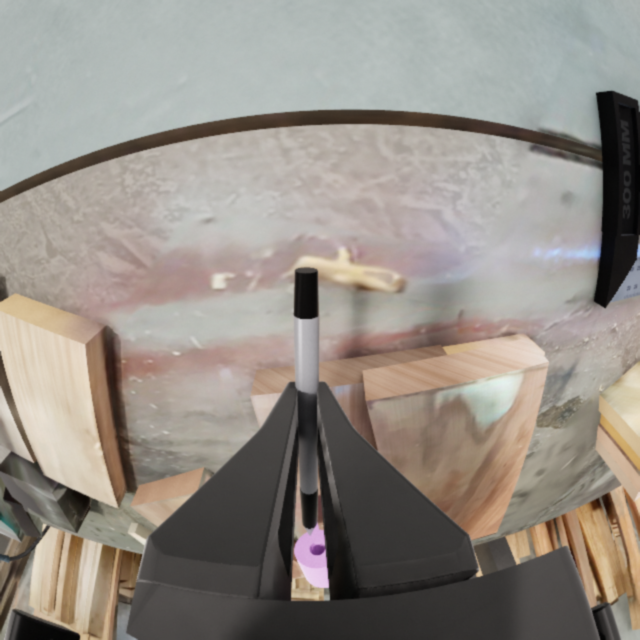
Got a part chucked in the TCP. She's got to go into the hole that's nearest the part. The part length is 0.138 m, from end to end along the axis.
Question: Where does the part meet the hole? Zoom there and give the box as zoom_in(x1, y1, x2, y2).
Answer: zoom_in(270, 500, 370, 600)
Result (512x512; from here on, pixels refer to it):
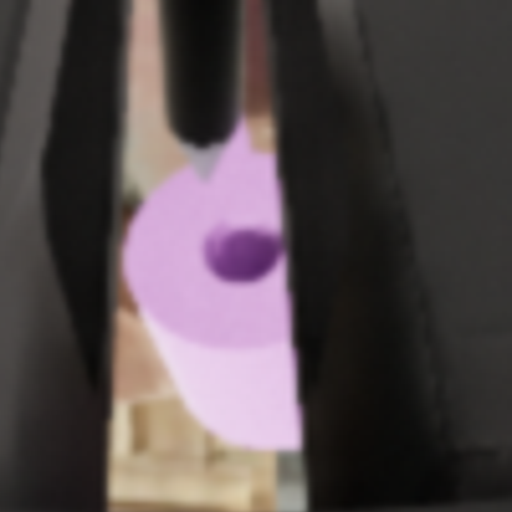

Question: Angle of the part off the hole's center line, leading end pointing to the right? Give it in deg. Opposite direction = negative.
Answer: -7

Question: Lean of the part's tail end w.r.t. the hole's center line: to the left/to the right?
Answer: Right

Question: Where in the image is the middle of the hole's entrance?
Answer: [242, 249]

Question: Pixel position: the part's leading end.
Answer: [205, 179]

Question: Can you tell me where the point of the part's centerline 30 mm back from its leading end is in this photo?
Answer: [201, 30]

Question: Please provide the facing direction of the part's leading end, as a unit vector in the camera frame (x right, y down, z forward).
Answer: [-0.01, 0.91, 0.41]

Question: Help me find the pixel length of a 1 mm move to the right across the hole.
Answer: 9.0

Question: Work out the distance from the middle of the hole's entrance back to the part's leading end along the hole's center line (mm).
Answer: 19.1 mm

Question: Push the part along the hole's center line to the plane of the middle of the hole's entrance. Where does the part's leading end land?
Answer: [228, 250]
